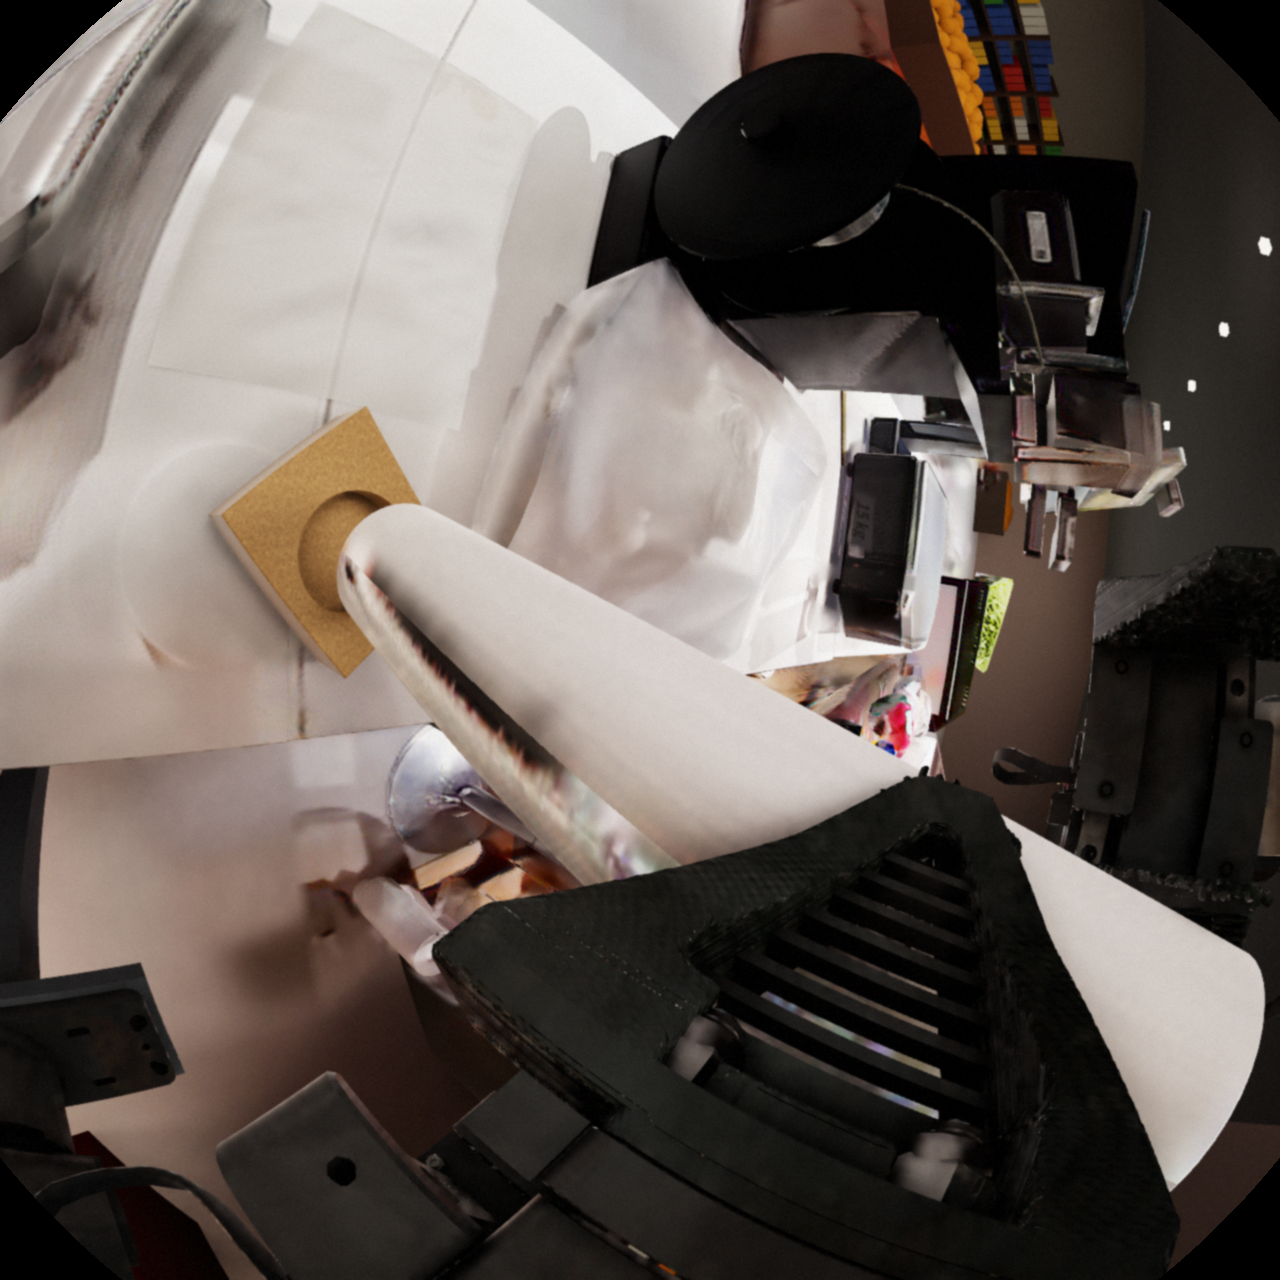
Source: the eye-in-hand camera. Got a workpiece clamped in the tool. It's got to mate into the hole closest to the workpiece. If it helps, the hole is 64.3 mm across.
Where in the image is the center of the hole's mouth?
x=356, y=554

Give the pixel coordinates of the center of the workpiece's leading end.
x=399, y=569

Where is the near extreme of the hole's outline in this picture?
x=298, y=543

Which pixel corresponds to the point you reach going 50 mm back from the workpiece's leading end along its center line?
x=442, y=605

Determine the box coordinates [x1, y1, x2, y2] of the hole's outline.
[297, 490, 409, 616]

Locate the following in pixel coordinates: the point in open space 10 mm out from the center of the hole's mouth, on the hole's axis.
x=364, y=555

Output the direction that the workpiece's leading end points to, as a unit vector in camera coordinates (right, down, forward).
[-0.67, -0.38, 0.64]

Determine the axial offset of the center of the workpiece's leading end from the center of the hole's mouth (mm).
37.6 mm

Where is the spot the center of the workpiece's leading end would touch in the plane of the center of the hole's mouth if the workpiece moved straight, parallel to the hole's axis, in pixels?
x=366, y=562

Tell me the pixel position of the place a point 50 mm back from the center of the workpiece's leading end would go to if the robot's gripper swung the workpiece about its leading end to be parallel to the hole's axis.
x=459, y=581

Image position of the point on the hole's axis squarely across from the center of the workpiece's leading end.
x=388, y=559

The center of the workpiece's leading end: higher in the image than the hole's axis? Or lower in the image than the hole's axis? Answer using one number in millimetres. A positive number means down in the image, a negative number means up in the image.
3.4

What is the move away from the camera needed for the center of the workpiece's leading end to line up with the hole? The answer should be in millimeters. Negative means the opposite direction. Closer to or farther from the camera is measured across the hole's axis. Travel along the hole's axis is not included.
-6.7

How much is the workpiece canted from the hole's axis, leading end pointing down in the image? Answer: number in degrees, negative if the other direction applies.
-12

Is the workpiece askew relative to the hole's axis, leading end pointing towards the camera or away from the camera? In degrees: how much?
Away, 5°

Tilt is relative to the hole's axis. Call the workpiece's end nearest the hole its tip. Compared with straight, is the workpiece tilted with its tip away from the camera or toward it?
It's tilted with its tip away from the camera.
